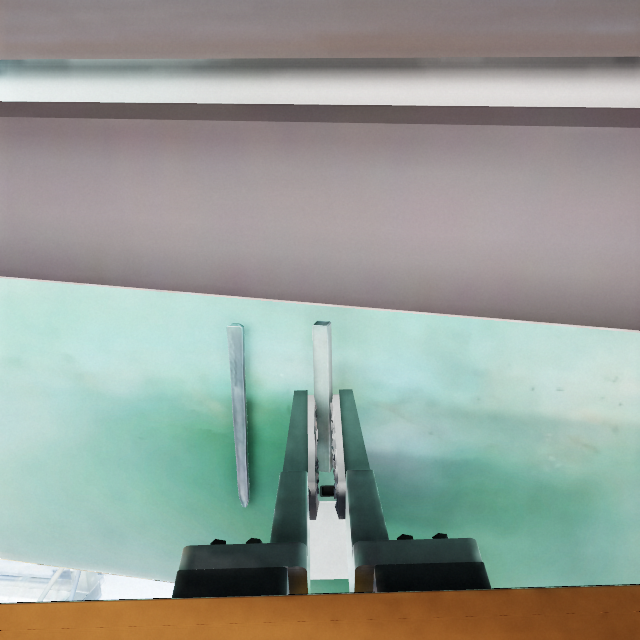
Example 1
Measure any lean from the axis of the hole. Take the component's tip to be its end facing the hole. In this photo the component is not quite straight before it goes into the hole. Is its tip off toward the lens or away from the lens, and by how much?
Away from the lens, 2.8°
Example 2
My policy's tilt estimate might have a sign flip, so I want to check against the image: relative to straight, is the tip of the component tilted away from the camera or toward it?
The tip is tilted away from the camera.
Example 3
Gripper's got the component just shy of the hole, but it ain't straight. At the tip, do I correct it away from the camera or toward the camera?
Toward
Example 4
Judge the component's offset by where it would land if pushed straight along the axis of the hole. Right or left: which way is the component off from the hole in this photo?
It's off to the left.
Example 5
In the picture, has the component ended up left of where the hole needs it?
Yes
